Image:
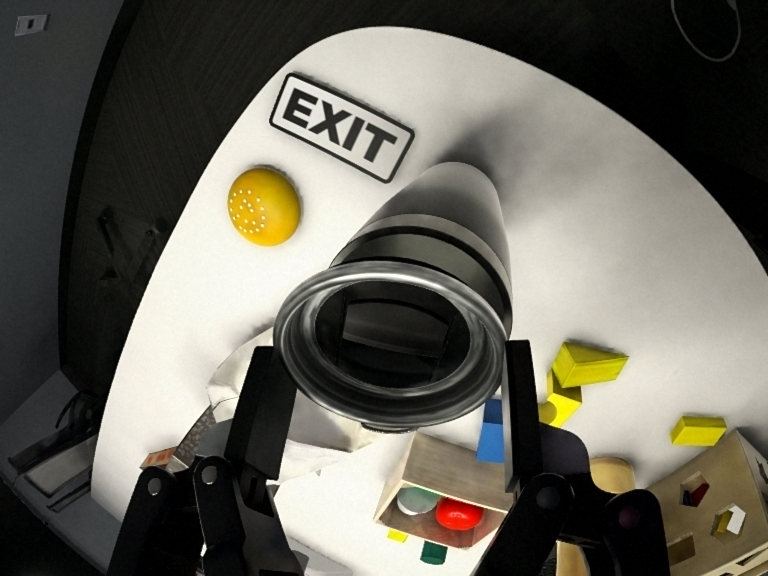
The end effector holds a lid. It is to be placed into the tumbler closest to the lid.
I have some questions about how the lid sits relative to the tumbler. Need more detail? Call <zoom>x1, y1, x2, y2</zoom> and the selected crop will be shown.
<zoom>230, 50, 600, 420</zoom>
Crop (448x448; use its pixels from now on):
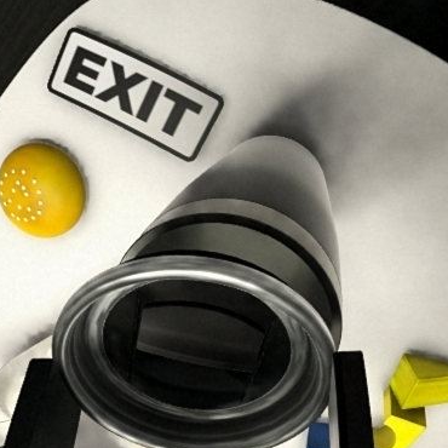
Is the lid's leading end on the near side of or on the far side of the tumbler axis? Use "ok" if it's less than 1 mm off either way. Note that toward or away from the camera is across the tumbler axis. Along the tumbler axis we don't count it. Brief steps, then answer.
Leading end at (195, 349), tumbler at (221, 326)
Gap along the axis ≈ 18.3 mm
Pushed straight in, it lands at (211, 311)
Its miss has a component of 9.8 px to the near side
Scale that way ≈ 2.75 px/mm
Offset = 9.8 / 2.75 = 3.6 mm
Answer: near side
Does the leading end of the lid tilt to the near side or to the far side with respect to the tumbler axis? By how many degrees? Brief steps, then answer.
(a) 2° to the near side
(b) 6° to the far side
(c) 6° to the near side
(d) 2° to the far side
If it were straight, the lid would be seen about 41° from end-on
It's seen about 47° from end-on
Its rear end leans 47 - 41 = 6° to the far side, so its leading end points to the near side
Answer: c
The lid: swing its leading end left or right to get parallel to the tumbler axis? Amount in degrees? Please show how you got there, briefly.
Leading end at (195, 349)
10 mm back along its center line: (191, 378)
If it were straight, that would be at (185, 373)
The difference has a component of 7.3 px right
At about 4.09 px/mm, that's 7.3 / 4.09 = 1.8 mm
Its rear end leans asin(1.8 / 10) = 10° that way, so its leading end points left
Answer: 10° right
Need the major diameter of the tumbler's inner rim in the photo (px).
217
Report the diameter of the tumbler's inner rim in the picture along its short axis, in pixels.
176
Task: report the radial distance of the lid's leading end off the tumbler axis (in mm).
5.5
